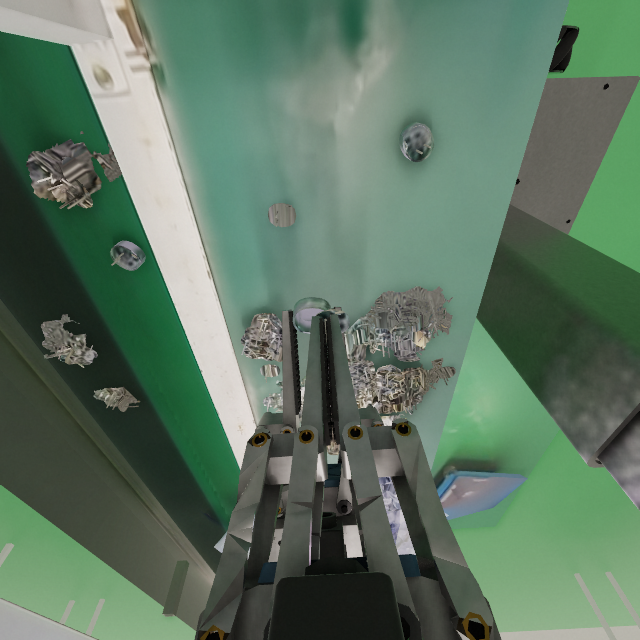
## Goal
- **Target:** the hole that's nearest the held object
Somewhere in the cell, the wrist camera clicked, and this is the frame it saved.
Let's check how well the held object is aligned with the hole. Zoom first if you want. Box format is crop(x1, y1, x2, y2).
crop(280, 270, 390, 380)
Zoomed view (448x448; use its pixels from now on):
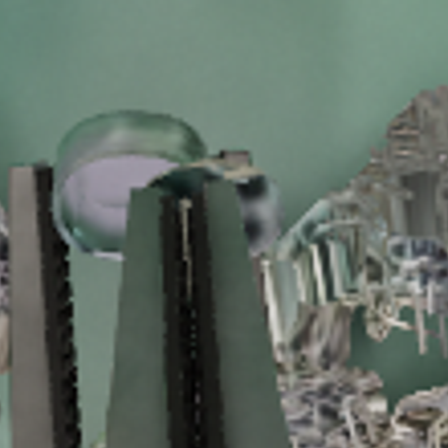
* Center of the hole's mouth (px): (131, 207)
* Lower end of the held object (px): (209, 212)
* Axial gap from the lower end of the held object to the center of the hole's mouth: 0.7 cm
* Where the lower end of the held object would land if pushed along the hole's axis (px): (207, 188)

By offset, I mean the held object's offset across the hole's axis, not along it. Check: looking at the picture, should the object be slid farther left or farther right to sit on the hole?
Farther left

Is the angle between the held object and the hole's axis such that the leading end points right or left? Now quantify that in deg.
1° right

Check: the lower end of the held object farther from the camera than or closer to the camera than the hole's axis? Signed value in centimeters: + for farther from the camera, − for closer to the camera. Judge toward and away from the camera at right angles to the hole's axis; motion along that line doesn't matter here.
-0.3

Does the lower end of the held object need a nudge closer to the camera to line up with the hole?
No

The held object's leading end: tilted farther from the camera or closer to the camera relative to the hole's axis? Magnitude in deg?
1° farther
